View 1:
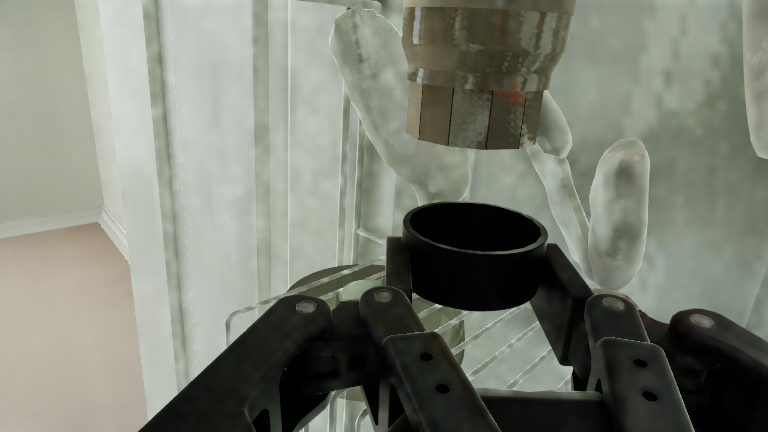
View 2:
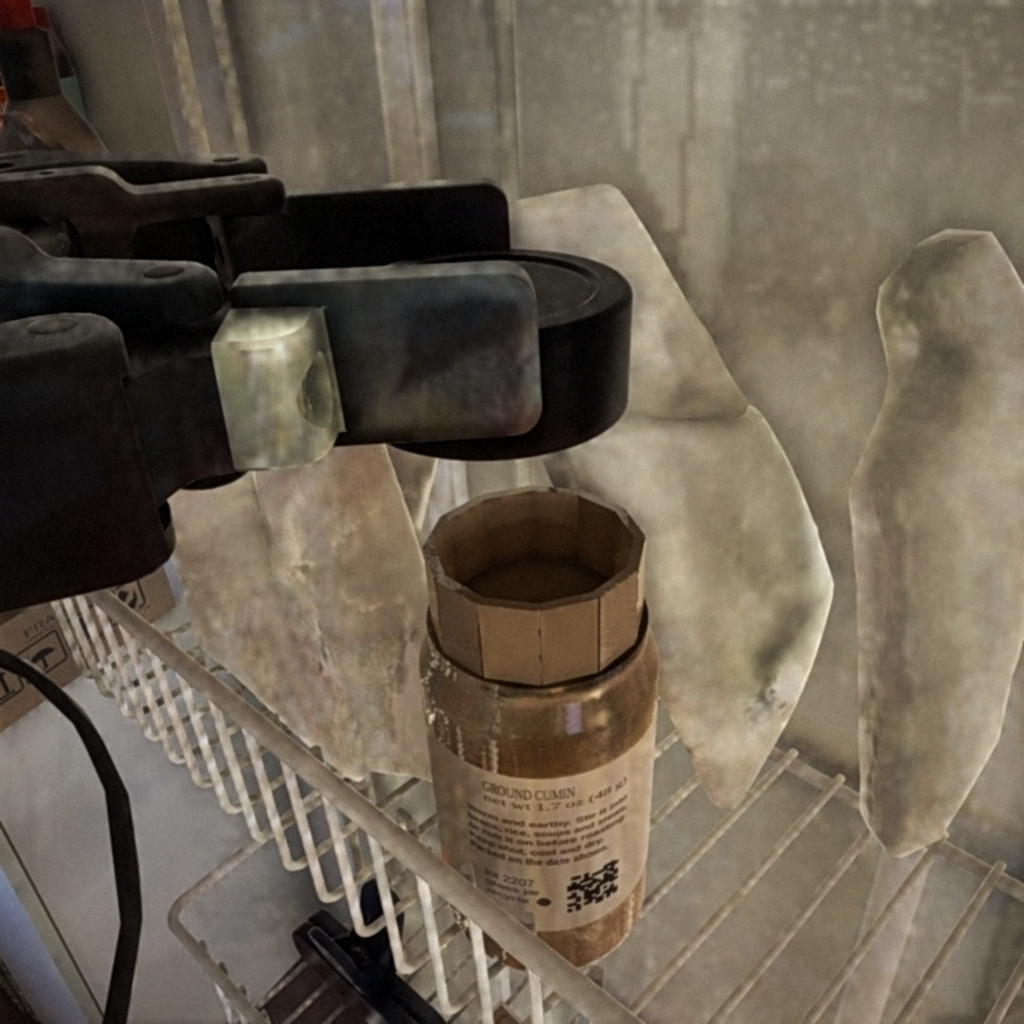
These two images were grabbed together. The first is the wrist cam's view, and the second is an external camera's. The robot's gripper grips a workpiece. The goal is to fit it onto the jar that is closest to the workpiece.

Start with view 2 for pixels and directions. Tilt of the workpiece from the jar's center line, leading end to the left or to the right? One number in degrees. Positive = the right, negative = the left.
0
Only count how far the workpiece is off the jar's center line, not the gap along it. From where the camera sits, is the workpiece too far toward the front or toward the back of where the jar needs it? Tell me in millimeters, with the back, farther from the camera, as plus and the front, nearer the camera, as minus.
+3 mm
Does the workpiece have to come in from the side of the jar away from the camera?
Yes
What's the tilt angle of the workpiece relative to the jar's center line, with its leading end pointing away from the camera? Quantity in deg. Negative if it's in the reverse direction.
-1
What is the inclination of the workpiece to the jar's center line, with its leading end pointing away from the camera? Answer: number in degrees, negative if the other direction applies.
-1
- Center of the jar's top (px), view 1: (470, 136)
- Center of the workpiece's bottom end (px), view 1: (474, 224)
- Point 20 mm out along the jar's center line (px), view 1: (462, 197)
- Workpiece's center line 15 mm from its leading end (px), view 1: (469, 267)
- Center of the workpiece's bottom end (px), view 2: (491, 398)
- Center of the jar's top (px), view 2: (534, 540)
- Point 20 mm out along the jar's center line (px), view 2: (531, 440)
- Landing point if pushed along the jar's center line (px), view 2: (498, 532)
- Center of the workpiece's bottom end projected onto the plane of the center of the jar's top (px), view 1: (484, 140)
